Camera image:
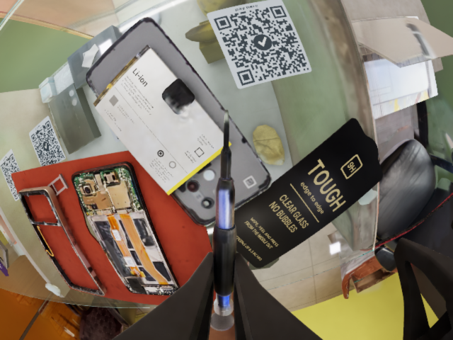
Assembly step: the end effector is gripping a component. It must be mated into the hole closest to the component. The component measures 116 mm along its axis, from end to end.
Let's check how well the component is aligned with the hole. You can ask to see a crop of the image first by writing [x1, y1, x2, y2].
[180, 240, 280, 340]
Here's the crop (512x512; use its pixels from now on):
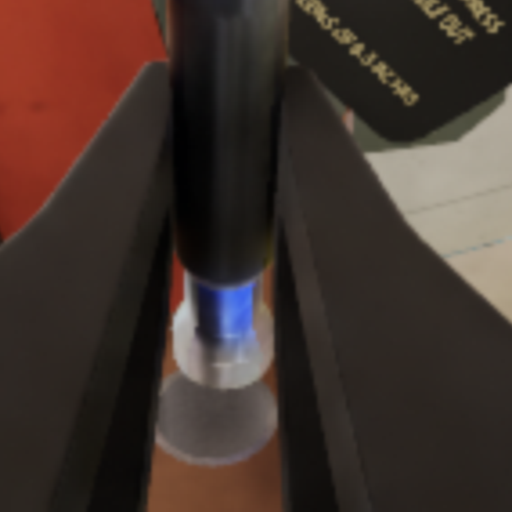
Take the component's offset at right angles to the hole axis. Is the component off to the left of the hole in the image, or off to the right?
It's off to the right.
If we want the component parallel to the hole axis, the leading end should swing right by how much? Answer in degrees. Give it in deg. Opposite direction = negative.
3
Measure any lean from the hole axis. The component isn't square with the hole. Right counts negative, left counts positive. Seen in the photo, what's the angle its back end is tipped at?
-3°
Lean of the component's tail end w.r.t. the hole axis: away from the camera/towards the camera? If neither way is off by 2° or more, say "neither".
neither
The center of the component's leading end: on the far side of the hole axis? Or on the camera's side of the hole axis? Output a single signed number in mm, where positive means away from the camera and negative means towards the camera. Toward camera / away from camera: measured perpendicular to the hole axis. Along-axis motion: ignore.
-6.0
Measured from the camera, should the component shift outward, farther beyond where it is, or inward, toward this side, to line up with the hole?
Outward
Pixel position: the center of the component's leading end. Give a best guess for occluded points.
[223, 352]
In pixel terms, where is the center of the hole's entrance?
[211, 413]
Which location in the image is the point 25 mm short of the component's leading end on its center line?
[224, 234]
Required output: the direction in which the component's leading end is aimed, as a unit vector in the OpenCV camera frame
[-0.01, 0.95, 0.32]
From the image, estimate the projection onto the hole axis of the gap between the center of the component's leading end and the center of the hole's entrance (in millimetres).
27.3
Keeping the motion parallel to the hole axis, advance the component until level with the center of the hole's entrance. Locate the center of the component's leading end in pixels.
[232, 444]
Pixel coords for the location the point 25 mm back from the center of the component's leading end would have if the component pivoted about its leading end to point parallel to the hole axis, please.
[212, 236]
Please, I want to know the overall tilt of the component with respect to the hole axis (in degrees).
3
